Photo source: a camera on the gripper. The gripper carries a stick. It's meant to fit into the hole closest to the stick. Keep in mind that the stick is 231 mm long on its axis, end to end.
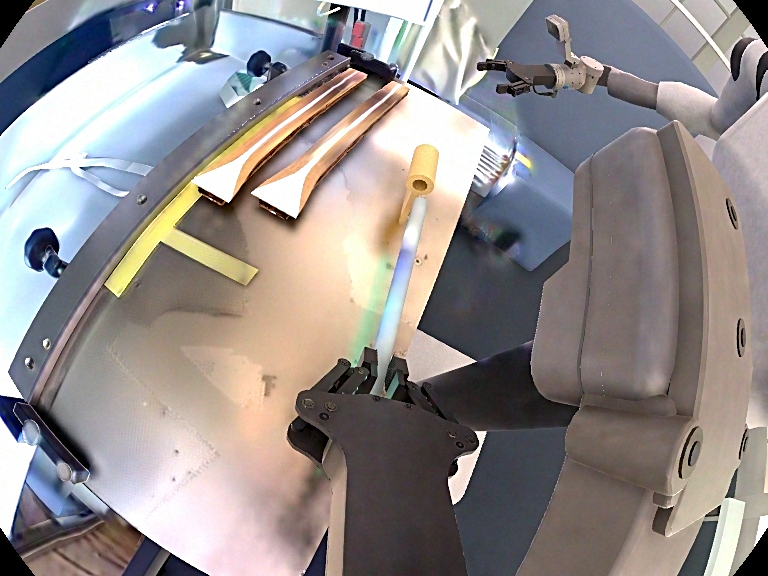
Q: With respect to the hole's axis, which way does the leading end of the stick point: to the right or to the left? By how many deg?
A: 2° right

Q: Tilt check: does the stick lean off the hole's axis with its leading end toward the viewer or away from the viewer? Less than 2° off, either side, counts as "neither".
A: neither

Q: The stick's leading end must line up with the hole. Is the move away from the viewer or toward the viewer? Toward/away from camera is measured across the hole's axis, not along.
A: toward

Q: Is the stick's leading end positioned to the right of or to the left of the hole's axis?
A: right

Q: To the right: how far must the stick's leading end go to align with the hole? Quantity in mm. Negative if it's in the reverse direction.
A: -3

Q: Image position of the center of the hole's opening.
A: (419, 185)

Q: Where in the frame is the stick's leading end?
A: (420, 202)

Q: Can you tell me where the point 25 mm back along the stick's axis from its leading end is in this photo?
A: (415, 223)

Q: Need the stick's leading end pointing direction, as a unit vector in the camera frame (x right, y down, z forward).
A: [0.24, -0.86, 0.45]

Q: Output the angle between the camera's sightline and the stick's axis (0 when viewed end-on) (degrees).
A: 46

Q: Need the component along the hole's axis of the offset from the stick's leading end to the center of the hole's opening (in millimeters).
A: 12

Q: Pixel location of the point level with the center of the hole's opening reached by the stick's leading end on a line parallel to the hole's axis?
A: (422, 193)

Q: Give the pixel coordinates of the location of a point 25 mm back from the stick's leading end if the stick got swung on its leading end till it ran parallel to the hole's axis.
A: (416, 223)

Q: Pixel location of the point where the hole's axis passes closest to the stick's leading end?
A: (418, 194)
